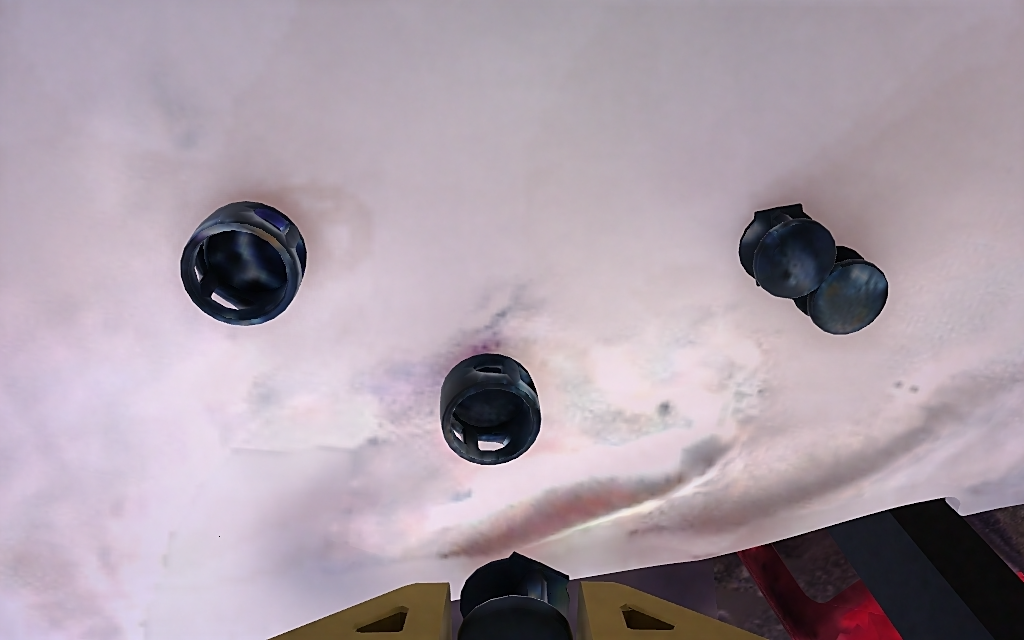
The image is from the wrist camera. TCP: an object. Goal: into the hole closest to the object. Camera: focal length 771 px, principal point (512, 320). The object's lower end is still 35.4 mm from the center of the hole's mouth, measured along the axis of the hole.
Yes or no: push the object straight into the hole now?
No. Swing the object's rear end 5° right and 2° to the far side, pivoting on its leading end. Move the object 1.7 mm to the near side. Then push it straight in.
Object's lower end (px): (514, 599)
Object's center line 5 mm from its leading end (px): (514, 631)
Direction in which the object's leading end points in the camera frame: [0.00, -0.41, 0.91]
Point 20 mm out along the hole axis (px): (503, 505)
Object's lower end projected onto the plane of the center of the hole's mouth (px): (492, 434)
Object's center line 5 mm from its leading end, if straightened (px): (519, 632)
